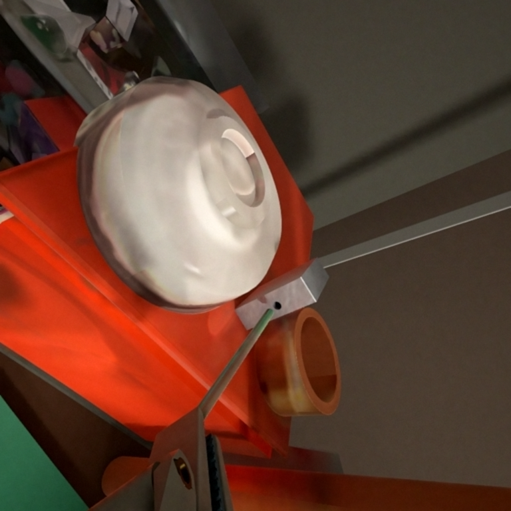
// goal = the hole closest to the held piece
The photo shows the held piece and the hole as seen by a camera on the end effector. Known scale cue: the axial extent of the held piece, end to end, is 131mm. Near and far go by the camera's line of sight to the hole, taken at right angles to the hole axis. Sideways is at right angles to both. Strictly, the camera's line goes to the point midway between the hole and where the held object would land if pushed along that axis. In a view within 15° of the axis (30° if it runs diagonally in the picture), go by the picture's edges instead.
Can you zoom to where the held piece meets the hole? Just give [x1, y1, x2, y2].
[210, 270, 310, 370]
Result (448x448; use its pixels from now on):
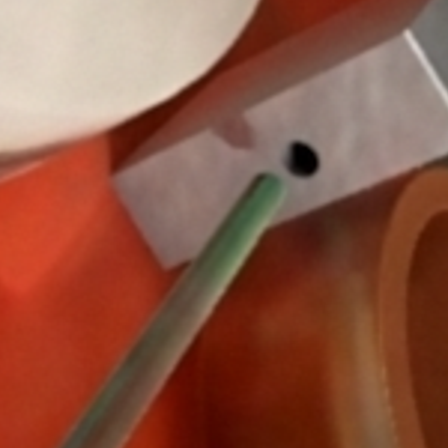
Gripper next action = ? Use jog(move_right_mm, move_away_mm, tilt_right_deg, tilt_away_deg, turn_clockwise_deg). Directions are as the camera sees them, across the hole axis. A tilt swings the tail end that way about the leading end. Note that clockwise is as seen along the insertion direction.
jog(1.3, -4.2, -3, -1, 0)
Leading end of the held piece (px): (268, 187)
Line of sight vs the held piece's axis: 38.5 degrees
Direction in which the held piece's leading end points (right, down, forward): [0.40, -0.33, 0.85]
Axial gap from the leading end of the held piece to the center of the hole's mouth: 7.2 mm
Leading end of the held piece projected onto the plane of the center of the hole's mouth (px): (283, 169)
